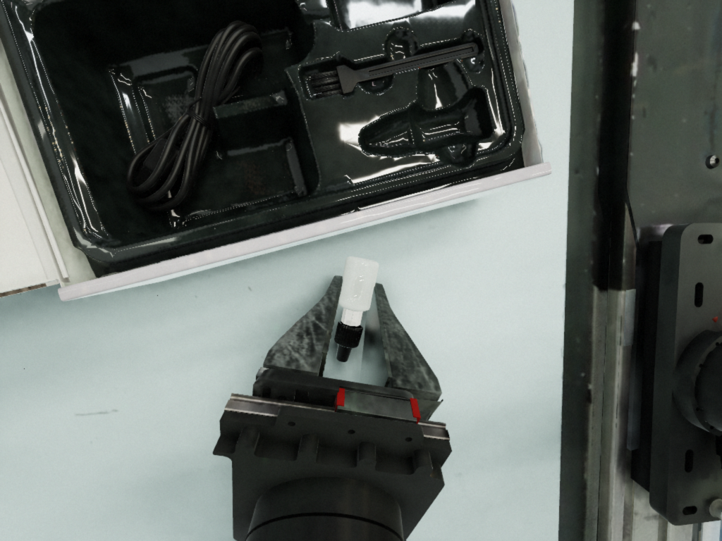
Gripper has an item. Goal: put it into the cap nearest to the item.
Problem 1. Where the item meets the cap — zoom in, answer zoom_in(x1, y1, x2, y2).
zoom_in(310, 270, 410, 370)
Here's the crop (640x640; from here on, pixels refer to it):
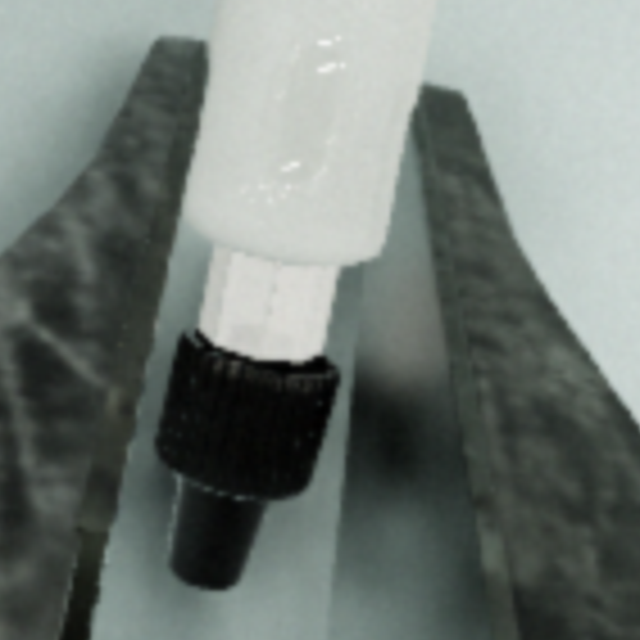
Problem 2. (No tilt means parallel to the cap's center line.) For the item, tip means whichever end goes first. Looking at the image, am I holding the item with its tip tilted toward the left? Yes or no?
No
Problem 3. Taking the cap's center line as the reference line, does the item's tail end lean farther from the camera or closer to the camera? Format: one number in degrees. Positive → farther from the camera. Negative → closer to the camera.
-3
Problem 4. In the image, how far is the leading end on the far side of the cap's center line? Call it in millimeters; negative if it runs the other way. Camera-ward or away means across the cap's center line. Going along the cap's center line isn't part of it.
0
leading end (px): (260, 340)
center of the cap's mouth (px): (261, 350)
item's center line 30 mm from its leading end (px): (318, 42)
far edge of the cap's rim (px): (265, 335)
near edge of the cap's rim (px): (257, 368)
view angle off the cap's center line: 76°
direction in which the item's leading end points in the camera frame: [-0.19, 0.98, 0.10]
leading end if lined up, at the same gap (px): (264, 341)
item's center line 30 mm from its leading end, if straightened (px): (338, 45)
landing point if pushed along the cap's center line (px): (257, 350)
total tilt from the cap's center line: 5°
